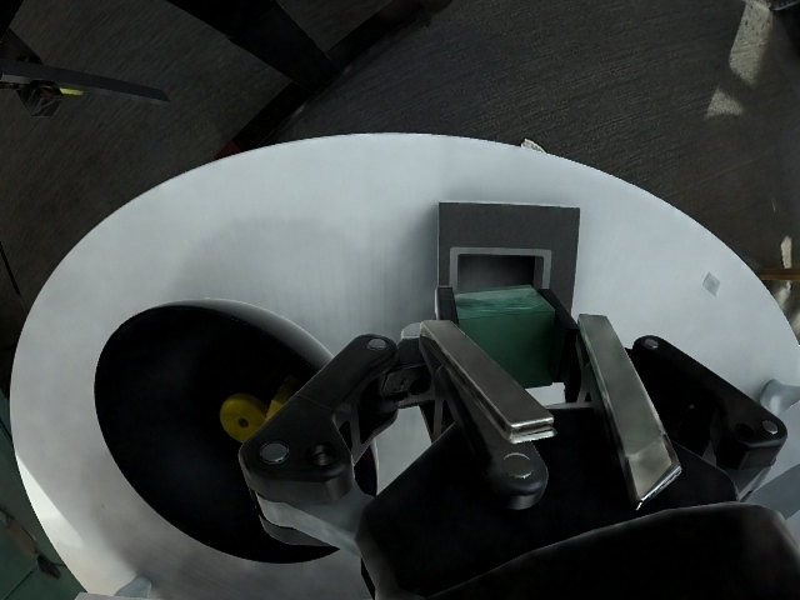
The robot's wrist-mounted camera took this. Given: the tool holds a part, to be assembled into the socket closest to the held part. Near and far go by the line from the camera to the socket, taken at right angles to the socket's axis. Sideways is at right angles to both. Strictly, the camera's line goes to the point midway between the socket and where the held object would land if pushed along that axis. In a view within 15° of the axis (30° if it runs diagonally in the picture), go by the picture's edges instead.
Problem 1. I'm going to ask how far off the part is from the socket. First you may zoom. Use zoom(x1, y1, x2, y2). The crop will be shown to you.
zoom(370, 200, 590, 420)
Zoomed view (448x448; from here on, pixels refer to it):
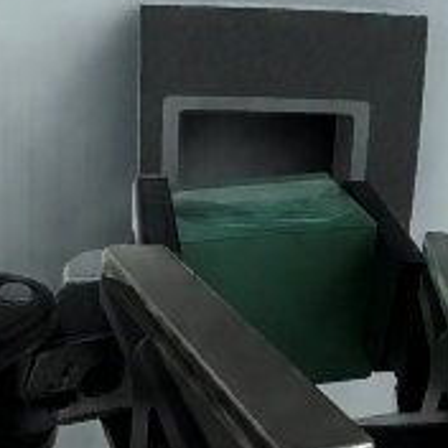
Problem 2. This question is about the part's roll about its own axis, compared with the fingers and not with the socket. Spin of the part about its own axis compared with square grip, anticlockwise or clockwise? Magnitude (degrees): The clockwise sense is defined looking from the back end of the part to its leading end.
6° anticlockwise
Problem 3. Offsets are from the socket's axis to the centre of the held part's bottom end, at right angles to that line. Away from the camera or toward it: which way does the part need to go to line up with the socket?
toward
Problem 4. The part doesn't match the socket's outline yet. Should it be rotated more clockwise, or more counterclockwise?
It should be rotated more clockwise.
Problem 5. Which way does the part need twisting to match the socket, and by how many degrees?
Clockwise, 5°
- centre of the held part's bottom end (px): (244, 247)
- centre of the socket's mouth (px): (264, 186)
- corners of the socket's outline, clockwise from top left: (179, 109), (355, 113), (342, 258), (174, 256)
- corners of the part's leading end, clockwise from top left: (154, 185), (326, 171), (326, 304), (163, 320)
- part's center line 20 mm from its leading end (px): (261, 281)
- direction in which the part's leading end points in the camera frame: [0.04, -0.28, 0.96]
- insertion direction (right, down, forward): [0.08, -0.29, 0.96]
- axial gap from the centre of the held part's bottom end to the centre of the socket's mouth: 24.0 mm
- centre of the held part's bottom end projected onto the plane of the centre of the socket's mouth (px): (231, 214)
